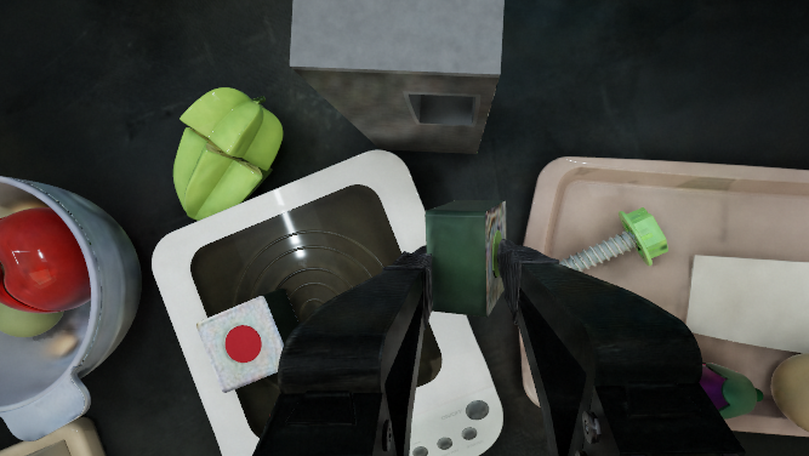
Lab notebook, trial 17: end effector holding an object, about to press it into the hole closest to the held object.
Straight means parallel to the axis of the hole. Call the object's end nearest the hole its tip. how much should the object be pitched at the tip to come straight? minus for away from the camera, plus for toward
-9°
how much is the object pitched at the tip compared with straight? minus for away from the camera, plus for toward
+9°
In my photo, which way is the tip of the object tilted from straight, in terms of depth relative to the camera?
Toward the camera
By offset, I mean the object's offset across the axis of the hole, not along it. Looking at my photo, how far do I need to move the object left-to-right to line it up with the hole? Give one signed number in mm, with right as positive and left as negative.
-11.6 mm
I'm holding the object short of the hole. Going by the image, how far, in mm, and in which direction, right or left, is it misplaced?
11.6 mm, right
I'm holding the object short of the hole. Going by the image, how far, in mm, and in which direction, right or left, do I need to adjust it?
11.6 mm, left
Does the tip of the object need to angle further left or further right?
Further right
